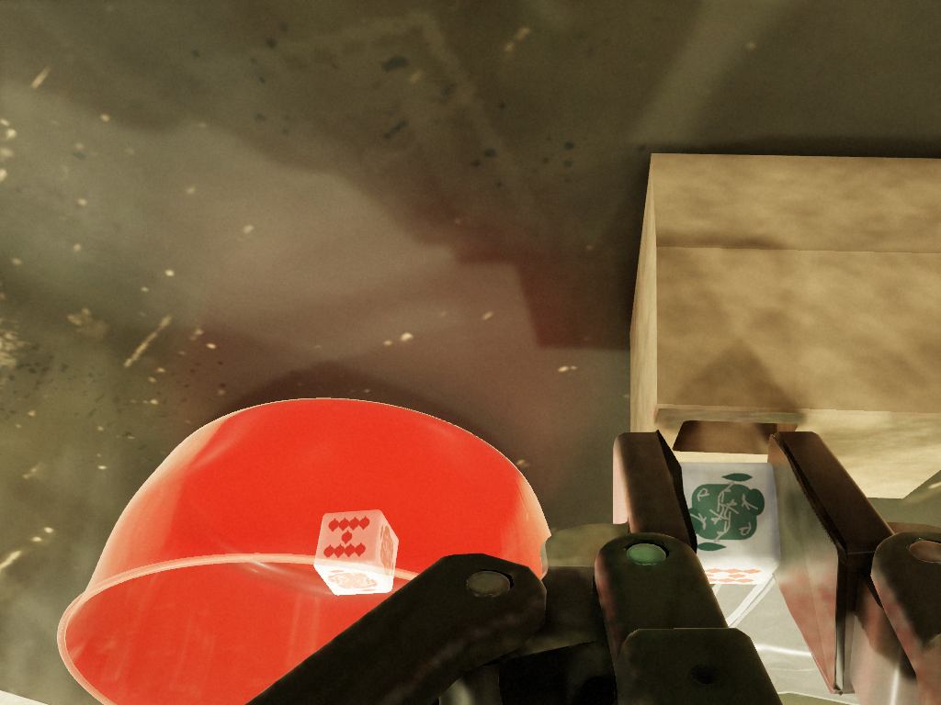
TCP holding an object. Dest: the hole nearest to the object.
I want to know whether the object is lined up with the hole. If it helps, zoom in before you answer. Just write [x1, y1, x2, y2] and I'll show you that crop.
[590, 380, 840, 630]
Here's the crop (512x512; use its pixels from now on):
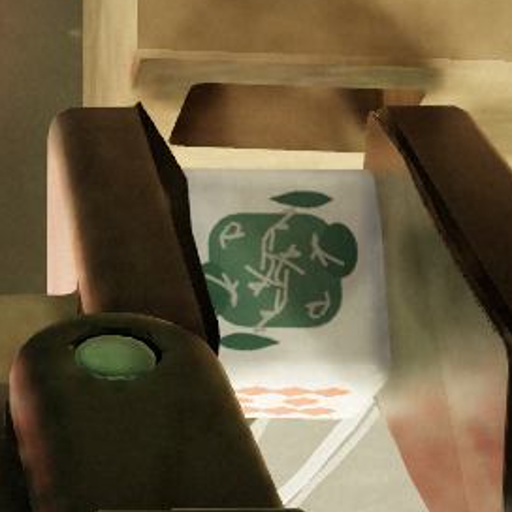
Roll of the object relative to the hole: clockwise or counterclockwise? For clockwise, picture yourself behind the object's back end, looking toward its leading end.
counterclockwise
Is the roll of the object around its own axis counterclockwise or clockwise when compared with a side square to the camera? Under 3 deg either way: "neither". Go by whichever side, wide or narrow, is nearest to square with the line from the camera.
clockwise
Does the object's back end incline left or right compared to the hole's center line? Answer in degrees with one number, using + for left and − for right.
-1
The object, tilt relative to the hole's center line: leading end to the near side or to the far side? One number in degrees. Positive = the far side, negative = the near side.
+1
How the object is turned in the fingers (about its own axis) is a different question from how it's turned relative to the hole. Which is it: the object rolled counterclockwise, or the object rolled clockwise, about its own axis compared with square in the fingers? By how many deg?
counterclockwise, 4 deg
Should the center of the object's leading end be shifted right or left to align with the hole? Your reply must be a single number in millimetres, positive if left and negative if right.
-2.8
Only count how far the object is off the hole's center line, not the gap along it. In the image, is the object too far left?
Yes
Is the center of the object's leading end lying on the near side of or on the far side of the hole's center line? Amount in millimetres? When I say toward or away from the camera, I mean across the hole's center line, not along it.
near side, 2.6 mm
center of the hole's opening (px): (291, 119)
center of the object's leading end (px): (256, 193)
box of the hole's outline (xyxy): [165, 82, 430, 154]
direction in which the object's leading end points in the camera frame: [0.03, -0.93, 0.37]
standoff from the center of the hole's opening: 6.6 mm
